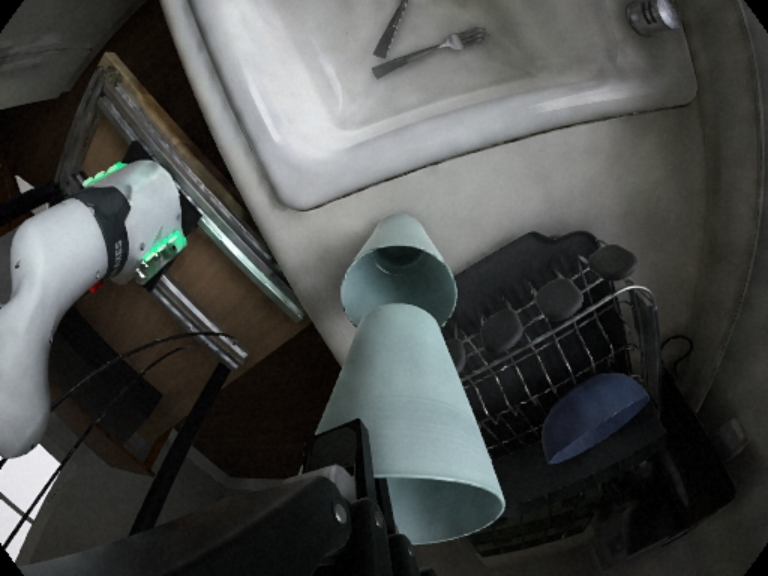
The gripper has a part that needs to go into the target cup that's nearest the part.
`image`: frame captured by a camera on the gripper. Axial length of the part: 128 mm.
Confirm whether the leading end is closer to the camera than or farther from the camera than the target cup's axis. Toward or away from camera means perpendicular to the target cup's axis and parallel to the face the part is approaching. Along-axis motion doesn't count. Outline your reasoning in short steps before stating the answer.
Leading end at [398, 335], target cup at [398, 298]
Gap along the axis ≈ 31.4 mm
Pushed straight in, it lands at [399, 310]
Its miss has a component of 11.9 px farther from the camera
Scale that way ≈ 1.1 px/mm
Offset = 11.9 / 1.1 = 10.8 mm
Answer: Farther

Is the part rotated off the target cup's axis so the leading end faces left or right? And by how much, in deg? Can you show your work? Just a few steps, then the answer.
Leading end at [398, 335]
50 mm back along its center line: [397, 389]
If it were straight, that would be at [396, 390]
The difference has a component of 1.2 px right
At about 1.77 px/mm, that's 1.2 / 1.77 = 0.7 mm
Its tail end leans asin(0.7 / 50) = 1° that way, so its leading end points left
Answer: Left, 1 degree
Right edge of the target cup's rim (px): [455, 299]
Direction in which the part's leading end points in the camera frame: [0.04, -0.49, 0.87]
